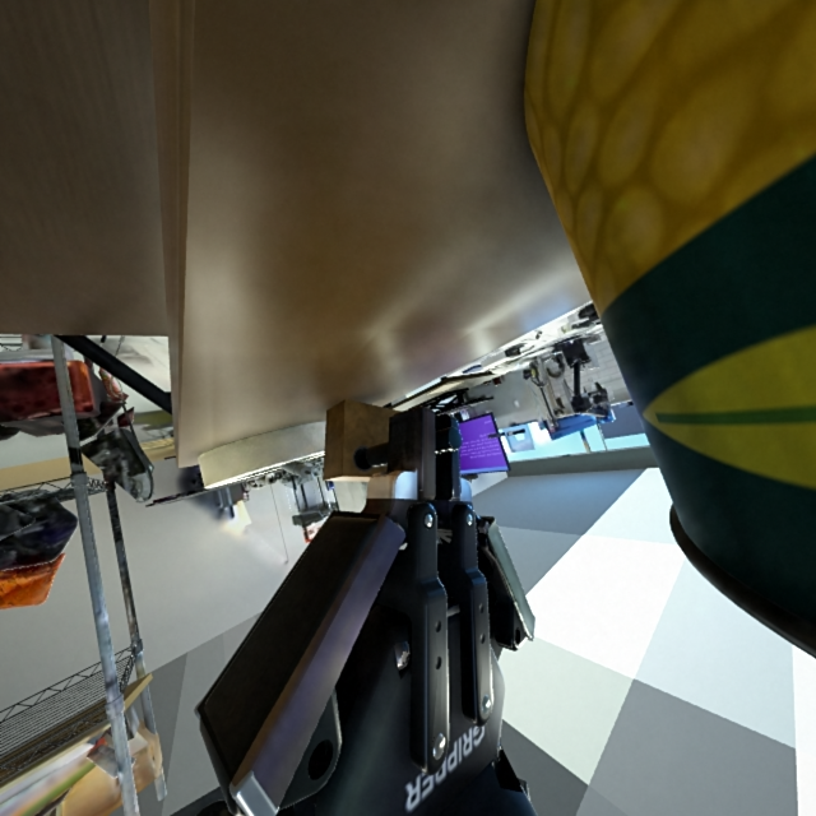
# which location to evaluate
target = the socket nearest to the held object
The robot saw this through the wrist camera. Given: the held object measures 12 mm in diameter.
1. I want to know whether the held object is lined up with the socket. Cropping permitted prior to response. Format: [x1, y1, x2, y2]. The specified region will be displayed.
[300, 380, 430, 510]
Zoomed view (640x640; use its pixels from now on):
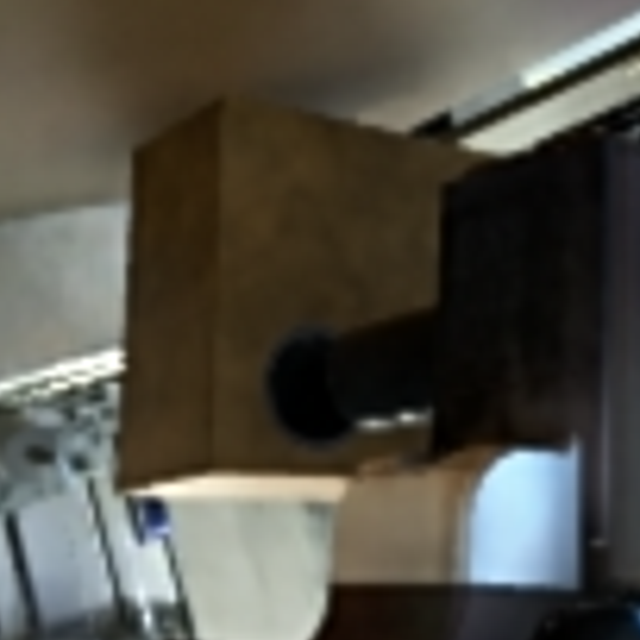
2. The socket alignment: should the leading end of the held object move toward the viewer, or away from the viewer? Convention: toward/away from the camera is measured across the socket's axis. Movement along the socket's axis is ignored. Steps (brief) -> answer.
Leading end at [370, 376], socket at [319, 386]
Gap along the axis ≈ 22.0 mm
Pushed straight in, it lands at [267, 403]
Its miss has a component of 53.9 px toward the viewer
Scale that way ≈ 7.07 px/mm
Offset = 53.9 / 7.07 = 7.6 mm
Final answer: Away
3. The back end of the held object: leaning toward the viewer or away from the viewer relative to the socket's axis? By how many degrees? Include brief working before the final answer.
If it were straight, the held object would be seen about 35° from end-on
It's seen about 38° from end-on
Its back end leans 38 - 35 = 3° away from the viewer, so its leading end points toward the viewer
Final answer: 3° away
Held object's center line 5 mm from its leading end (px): [398, 369]
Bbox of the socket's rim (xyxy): [271, 333, 364, 441]
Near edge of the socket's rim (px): [273, 399]
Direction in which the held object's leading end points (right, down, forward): [-0.69, 0.25, 0.68]
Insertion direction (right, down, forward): [-0.65, 0.27, 0.71]
